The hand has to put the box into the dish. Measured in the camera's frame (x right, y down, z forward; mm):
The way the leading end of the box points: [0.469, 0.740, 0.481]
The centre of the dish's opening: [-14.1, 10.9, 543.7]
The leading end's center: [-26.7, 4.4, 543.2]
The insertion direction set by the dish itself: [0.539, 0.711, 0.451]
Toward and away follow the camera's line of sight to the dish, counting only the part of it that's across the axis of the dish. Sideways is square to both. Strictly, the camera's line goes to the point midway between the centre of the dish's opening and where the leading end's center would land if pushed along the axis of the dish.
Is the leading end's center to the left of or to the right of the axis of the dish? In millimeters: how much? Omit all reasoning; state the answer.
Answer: 5.9 mm left
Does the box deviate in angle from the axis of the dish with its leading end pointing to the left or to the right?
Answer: Left
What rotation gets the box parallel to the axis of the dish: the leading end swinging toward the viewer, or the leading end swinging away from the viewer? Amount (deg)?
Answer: 2.3° toward
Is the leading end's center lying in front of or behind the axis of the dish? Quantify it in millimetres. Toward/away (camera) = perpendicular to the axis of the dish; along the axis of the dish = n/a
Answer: 5.5 mm behind
